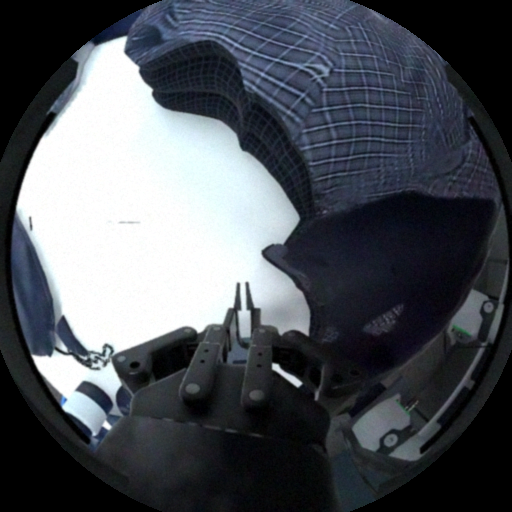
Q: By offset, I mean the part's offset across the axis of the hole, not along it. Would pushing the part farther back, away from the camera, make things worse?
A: No
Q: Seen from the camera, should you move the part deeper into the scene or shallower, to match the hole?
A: Deeper
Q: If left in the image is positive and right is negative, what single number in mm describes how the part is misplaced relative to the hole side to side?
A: -4.6 mm
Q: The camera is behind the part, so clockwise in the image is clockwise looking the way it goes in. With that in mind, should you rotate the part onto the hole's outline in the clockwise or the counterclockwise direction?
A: Rotate it in the counterclockwise direction.
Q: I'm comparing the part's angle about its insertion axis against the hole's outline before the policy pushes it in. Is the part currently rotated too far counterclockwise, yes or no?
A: No.
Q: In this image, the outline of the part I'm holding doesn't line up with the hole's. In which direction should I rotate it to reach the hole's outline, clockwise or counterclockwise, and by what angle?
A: Counterclockwise, 11°.
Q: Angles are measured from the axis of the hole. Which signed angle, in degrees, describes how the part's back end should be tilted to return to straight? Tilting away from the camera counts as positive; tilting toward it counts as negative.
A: +15°
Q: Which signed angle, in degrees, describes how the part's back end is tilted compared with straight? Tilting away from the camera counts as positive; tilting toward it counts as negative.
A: -15°
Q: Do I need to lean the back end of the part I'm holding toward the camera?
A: No.
